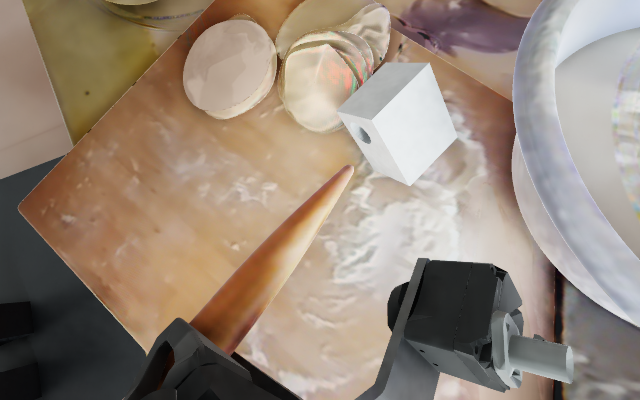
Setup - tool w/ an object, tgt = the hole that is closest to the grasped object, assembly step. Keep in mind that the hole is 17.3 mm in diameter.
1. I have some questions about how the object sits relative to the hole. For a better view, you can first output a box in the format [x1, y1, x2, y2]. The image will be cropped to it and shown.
[290, 90, 430, 230]
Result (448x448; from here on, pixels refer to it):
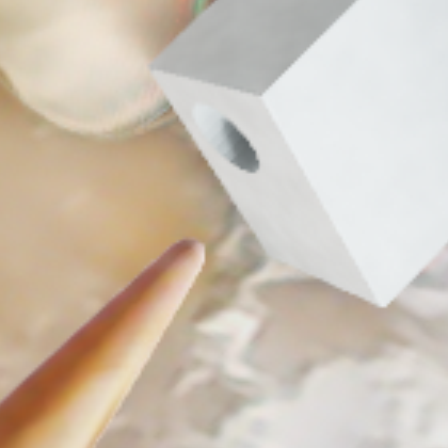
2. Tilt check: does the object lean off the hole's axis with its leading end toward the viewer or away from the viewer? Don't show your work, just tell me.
Away
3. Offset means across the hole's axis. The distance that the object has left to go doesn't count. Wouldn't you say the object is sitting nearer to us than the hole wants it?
Yes
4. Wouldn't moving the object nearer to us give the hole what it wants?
No
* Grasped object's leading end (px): (196, 243)
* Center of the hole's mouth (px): (225, 138)
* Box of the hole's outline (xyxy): [193, 104, 259, 172]
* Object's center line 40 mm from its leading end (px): (64, 405)
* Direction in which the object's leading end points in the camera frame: [0.61, -0.74, 0.28]
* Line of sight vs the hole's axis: 71°
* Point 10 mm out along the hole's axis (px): (189, 174)
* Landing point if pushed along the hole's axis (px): (268, 172)
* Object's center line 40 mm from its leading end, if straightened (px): (45, 395)
